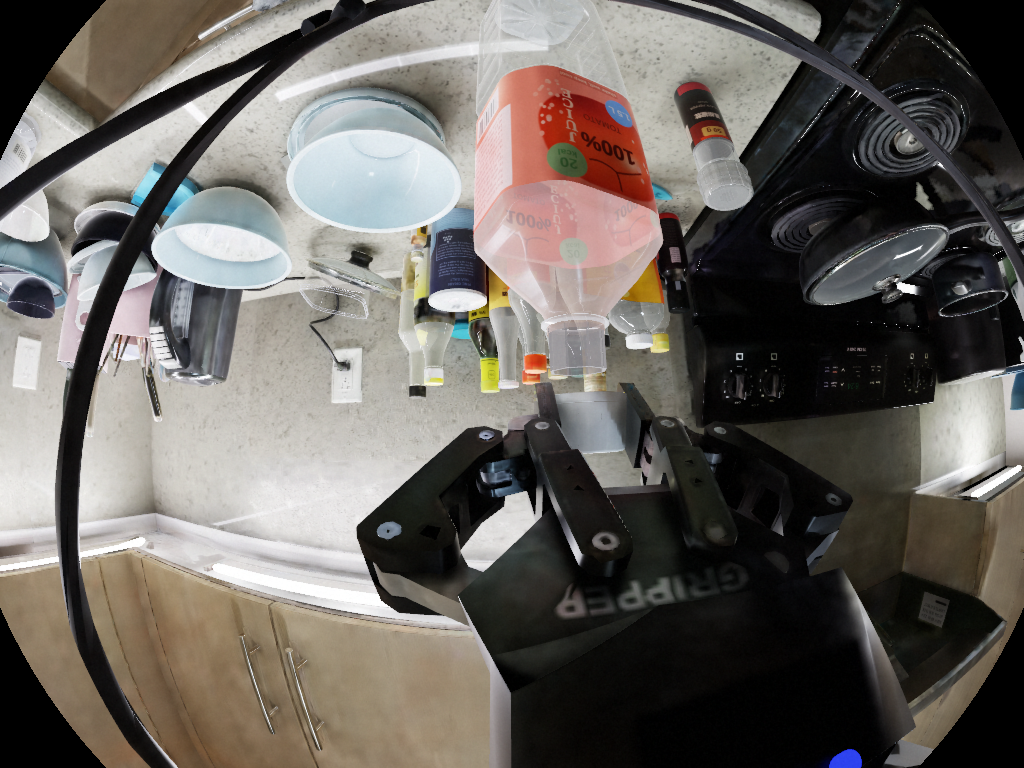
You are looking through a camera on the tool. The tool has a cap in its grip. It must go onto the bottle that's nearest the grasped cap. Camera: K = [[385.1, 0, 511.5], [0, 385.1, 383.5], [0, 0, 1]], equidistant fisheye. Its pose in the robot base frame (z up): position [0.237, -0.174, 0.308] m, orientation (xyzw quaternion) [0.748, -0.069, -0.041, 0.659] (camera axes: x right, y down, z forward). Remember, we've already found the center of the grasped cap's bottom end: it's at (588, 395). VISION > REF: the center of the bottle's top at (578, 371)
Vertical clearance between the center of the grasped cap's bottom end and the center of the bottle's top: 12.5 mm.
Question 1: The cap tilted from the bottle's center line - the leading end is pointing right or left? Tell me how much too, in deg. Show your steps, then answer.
Leading end at (588, 395)
20 mm back along its center line: (589, 443)
If it were straight, that would be at (590, 443)
The difference has a component of 0.4 px left
At about 2.39 px/mm, that's 0.4 / 2.39 = 0.2 mm
Its rear end leans asin(0.2 / 20) = 1° that way, so its leading end points right
So: Right, 1°

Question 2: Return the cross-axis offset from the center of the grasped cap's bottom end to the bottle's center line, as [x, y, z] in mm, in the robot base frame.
[-3.4, -13.3, 0.0]

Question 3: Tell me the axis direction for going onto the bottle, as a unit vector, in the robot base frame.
[0.00, 0.00, -1.00]

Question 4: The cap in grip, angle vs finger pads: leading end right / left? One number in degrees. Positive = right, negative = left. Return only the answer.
-1

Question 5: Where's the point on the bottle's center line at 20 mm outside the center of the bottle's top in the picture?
(580, 415)

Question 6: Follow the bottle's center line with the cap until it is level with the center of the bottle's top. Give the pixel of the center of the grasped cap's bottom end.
(586, 366)
